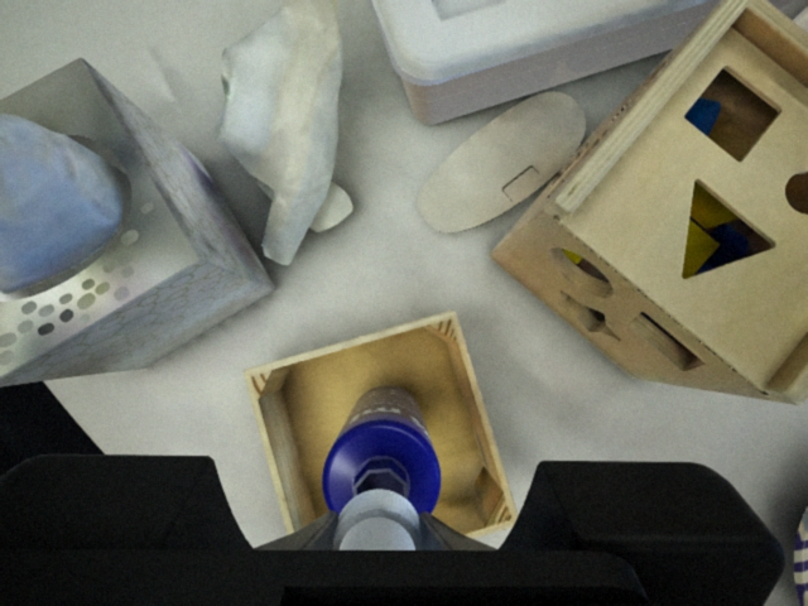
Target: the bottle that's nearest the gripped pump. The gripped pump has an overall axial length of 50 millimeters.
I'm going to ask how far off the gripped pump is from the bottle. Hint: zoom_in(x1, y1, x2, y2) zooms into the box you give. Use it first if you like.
zoom_in(320, 430, 480, 590)
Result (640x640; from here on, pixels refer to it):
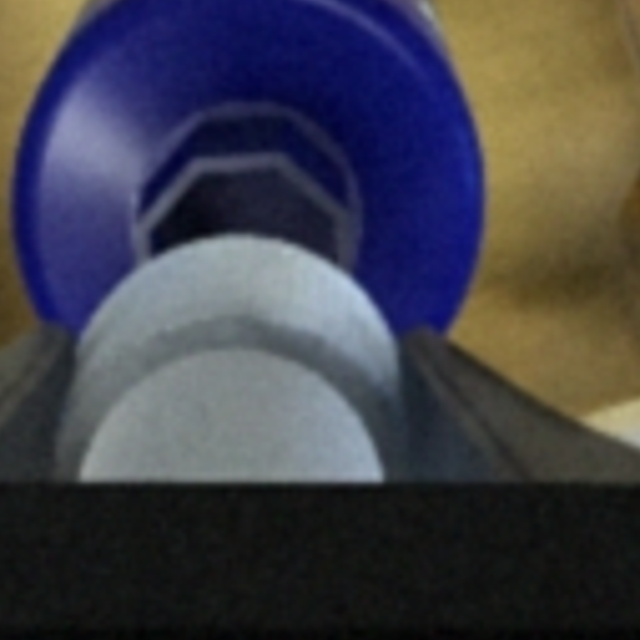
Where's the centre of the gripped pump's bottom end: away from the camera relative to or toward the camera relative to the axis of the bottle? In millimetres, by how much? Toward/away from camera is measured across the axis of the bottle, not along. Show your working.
Leading end at [235, 413], bottle at [243, 267]
Gap along the axis ≈ 28.0 mm
Pushed straight on, it lands at [244, 290]
Its miss has a component of 23.0 px away from the camera
Scale that way ≈ 10.87 px/mm
Offset = 23.0 / 10.87 = 2.1 mm
=> 2.1 mm away
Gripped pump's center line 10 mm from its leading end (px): [233, 468]
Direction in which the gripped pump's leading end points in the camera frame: [-0.03, 0.08, 1.00]
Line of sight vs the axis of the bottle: 18°
